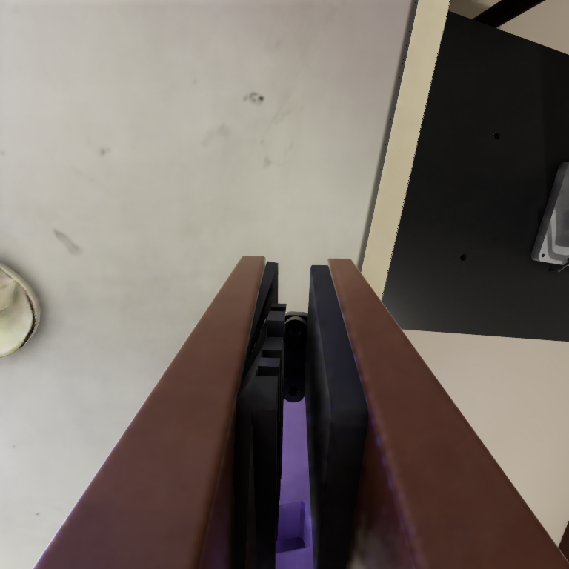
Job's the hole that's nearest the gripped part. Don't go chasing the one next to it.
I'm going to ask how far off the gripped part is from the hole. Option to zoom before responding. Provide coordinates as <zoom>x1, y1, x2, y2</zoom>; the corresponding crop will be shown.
<zoom>80, 239, 410, 569</zoom>
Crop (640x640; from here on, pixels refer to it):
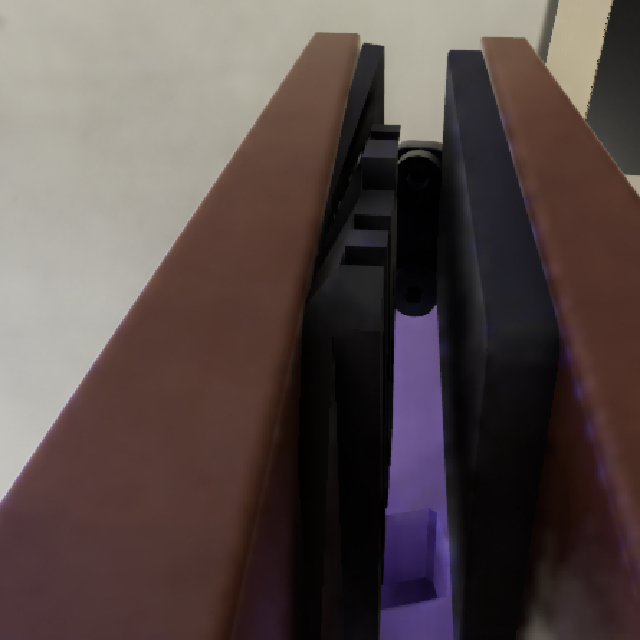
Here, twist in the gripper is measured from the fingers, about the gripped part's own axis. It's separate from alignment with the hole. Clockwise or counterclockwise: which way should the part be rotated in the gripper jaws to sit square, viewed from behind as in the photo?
Counterclockwise
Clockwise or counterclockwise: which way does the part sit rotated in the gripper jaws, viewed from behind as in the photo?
Clockwise
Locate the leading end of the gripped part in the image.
x=414, y=306
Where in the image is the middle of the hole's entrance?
x=399, y=556
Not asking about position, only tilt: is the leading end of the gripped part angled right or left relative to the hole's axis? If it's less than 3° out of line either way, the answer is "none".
none
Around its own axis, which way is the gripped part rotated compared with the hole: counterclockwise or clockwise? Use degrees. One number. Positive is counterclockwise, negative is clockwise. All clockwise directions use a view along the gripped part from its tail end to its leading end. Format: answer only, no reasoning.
-19
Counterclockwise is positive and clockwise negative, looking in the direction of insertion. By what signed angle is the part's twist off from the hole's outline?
-19°
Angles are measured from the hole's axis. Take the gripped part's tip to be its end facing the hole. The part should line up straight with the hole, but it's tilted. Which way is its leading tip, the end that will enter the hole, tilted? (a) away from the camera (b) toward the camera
b
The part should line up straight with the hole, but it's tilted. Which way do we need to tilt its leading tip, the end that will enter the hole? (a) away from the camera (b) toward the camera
a
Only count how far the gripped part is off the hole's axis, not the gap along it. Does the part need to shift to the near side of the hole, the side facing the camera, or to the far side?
near
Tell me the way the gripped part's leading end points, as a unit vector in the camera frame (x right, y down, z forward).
[-0.03, 0.98, 0.20]
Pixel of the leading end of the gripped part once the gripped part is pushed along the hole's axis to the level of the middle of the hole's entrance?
x=405, y=528
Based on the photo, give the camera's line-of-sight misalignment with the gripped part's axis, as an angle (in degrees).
61°
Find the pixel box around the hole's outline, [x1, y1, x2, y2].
[342, 509, 456, 611]
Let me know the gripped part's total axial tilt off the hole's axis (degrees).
3°
